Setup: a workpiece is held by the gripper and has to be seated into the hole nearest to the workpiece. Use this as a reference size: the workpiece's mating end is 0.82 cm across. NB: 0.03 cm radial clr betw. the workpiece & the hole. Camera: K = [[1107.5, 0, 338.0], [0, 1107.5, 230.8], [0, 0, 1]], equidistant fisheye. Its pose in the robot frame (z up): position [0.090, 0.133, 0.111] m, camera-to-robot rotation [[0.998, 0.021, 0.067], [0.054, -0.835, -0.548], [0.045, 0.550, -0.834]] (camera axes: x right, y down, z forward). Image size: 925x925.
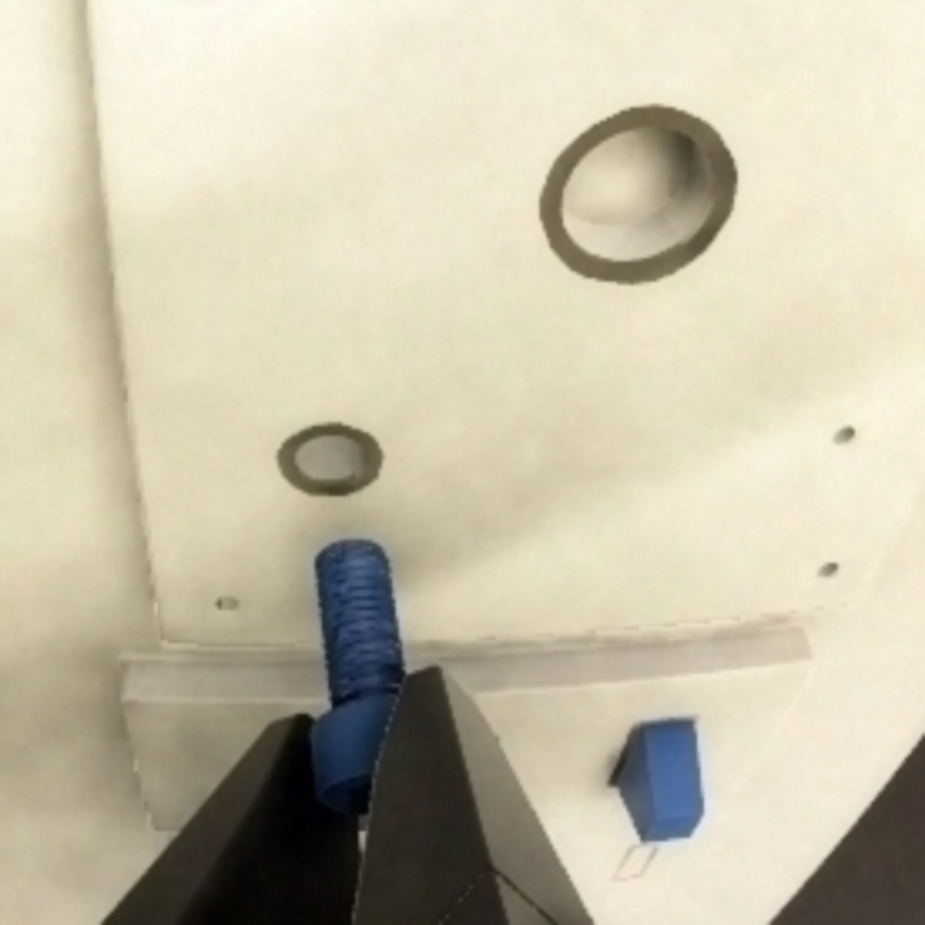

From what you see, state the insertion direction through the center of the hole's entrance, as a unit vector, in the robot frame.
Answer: [0.00, 0.00, -1.00]

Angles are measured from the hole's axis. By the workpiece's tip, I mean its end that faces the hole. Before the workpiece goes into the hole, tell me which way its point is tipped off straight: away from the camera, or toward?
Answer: Toward

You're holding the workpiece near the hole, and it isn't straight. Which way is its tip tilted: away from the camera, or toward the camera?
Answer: toward

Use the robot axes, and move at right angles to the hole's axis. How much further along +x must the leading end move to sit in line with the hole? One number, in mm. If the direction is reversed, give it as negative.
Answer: -1.6

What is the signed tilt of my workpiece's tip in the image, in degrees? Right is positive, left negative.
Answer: -3°

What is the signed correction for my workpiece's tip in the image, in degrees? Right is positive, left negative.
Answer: 3°

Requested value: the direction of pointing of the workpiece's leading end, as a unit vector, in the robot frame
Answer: [-0.07, 0.12, -0.99]
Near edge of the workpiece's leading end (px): (350,538)
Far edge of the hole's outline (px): (332,485)
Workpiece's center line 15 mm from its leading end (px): (366,677)
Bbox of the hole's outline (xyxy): [294, 435, 366, 485]
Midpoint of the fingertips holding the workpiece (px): (384,706)
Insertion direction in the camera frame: [-0.04, -0.55, 0.83]
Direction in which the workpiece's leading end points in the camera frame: [-0.10, -0.65, 0.75]
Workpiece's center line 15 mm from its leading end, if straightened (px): (358,669)
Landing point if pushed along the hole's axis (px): (344,459)
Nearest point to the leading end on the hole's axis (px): (336,560)
